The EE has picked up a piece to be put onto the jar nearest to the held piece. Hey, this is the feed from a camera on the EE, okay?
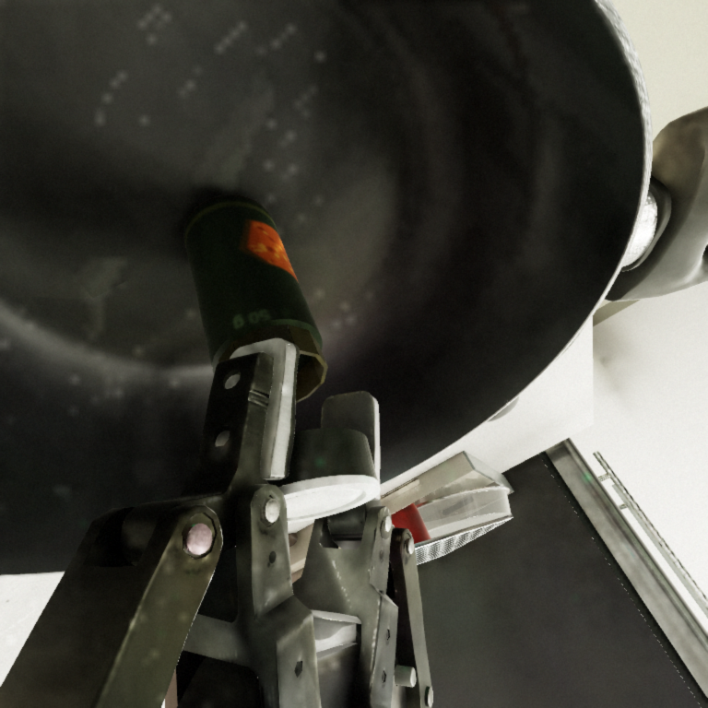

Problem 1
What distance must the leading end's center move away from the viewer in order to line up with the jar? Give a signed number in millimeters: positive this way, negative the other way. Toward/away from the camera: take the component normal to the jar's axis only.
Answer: 2.4

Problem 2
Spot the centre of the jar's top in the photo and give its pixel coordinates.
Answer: x=278, y=384

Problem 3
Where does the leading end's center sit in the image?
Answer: x=303, y=456

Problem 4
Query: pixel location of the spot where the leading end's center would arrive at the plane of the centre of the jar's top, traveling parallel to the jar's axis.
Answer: x=279, y=380

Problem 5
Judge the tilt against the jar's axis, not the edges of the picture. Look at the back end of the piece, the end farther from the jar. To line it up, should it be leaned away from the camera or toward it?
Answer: Toward it

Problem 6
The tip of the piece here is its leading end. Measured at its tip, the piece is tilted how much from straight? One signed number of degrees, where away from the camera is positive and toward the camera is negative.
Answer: -3°

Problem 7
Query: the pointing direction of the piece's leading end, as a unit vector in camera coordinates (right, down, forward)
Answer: [-0.23, -0.82, 0.52]

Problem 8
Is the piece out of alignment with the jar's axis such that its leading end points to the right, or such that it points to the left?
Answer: right

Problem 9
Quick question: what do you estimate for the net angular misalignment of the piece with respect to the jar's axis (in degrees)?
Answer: 8
